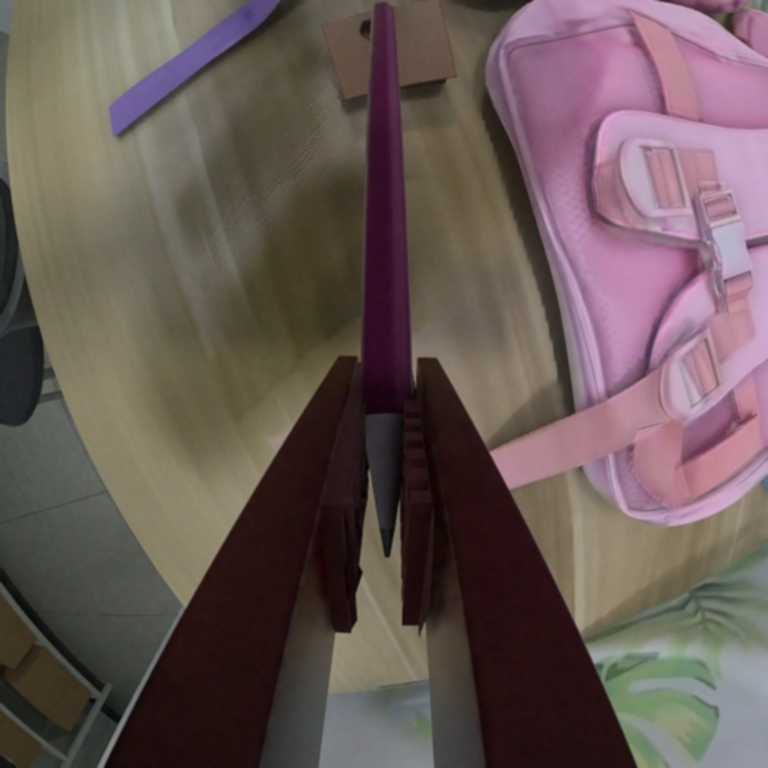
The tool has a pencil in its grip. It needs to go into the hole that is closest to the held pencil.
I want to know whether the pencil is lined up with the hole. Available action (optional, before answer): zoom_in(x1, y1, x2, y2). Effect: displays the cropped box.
zoom_in(320, 0, 420, 100)
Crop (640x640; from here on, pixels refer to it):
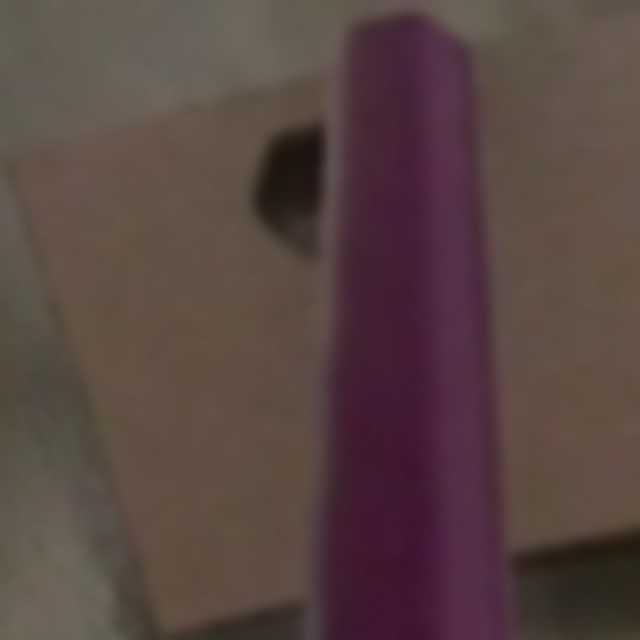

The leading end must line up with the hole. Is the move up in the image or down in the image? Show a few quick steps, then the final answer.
Leading end at (400, 65), hole at (328, 188)
Gap along the axis ≈ 13.7 mm
Pushed straight in, it lands at (397, 83)
Its miss has a component of 105.2 px up in the image
Scale that way ≈ 13.84 px/mm
Offset = 105.2 / 13.84 = 7.6 mm
Answer: Down

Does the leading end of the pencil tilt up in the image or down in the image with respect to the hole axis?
Up

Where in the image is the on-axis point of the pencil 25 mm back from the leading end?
(402, 217)

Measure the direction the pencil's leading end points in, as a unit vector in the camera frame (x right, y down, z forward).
[-0.01, -0.97, 0.26]

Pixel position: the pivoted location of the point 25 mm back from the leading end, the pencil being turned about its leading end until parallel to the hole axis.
(408, 25)
